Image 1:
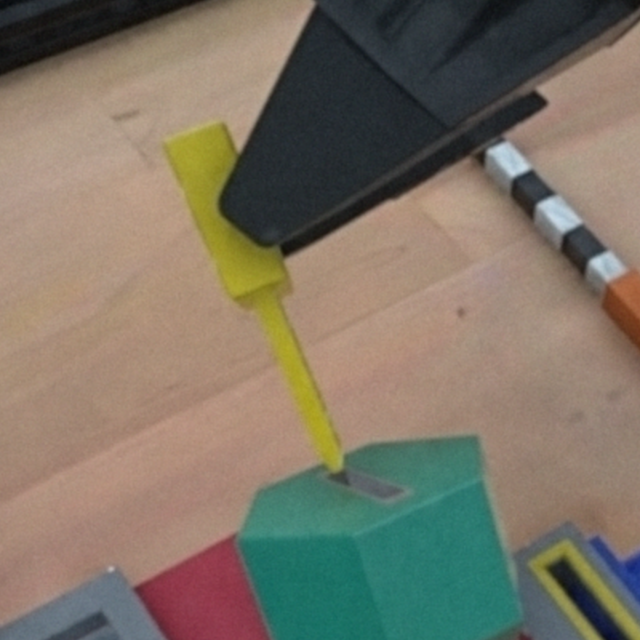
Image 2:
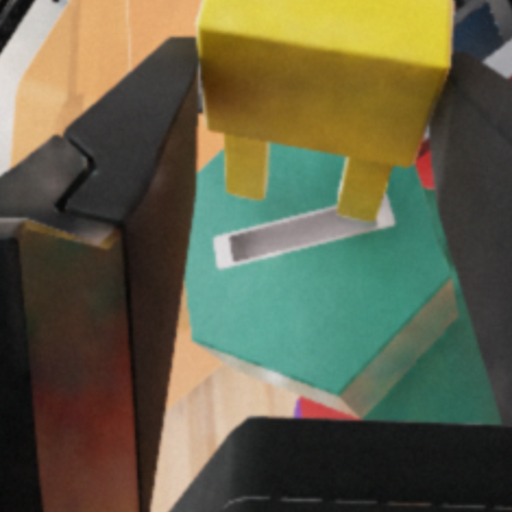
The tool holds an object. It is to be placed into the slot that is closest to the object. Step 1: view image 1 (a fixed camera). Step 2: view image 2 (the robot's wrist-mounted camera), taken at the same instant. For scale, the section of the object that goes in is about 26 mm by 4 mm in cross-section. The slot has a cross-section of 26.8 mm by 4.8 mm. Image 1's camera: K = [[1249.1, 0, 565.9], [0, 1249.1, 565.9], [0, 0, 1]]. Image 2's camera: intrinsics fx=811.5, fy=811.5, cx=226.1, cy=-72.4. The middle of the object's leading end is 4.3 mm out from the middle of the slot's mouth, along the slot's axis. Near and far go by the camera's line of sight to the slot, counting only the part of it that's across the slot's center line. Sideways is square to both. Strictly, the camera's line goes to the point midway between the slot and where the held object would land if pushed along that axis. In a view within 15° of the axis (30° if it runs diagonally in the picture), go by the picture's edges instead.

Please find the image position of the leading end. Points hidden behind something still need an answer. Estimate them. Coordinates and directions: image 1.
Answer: (338, 467)

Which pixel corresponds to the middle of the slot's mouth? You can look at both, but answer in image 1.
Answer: (362, 483)

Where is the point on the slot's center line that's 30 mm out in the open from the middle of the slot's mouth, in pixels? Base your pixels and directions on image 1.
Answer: (313, 328)

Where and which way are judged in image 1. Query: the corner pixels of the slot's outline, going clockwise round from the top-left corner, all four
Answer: (322, 477), (344, 468), (406, 490), (383, 500)

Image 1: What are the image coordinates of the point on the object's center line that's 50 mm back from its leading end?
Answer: (226, 206)

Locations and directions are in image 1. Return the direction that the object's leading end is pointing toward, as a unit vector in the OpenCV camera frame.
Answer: [0.36, 0.91, 0.19]

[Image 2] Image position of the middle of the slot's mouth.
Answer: (302, 231)

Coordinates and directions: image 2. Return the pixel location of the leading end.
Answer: (300, 204)

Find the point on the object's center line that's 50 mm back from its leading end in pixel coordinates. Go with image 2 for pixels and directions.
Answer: (319, 56)

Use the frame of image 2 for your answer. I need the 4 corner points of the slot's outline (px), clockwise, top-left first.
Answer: (228, 236), (371, 199), (378, 226), (232, 262)

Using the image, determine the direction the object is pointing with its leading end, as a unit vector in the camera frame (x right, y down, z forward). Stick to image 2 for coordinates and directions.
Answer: [0.02, 0.65, 0.76]

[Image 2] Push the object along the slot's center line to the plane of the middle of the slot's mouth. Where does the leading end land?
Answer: (304, 212)

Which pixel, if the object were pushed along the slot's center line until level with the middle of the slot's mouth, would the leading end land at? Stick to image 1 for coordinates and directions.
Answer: (345, 488)

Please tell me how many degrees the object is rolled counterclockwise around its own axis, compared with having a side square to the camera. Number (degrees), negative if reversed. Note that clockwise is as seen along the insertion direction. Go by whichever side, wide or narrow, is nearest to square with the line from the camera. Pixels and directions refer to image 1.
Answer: -1

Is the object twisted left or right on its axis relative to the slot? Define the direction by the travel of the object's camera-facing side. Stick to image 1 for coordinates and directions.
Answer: Left

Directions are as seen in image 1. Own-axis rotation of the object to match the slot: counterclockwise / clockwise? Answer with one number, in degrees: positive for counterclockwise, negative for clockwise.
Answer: 21

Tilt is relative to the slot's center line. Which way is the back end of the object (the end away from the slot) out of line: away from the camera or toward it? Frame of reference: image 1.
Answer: Away from the camera

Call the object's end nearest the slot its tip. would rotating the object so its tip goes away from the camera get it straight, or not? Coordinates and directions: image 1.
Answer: yes

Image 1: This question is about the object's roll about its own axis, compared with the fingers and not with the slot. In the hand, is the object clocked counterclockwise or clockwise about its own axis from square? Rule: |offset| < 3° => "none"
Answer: Clockwise

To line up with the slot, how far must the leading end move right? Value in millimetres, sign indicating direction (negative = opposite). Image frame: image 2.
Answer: -2.1
